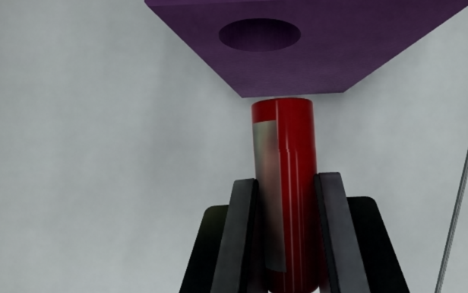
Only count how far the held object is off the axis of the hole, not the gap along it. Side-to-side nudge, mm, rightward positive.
-5 mm
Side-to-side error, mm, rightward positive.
5 mm
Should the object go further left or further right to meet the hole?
left
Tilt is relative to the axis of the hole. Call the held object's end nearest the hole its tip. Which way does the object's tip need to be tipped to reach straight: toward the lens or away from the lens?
Toward the lens, by 3°.
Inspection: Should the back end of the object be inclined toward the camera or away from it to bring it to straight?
The back end should be inclined 3° away from the camera.
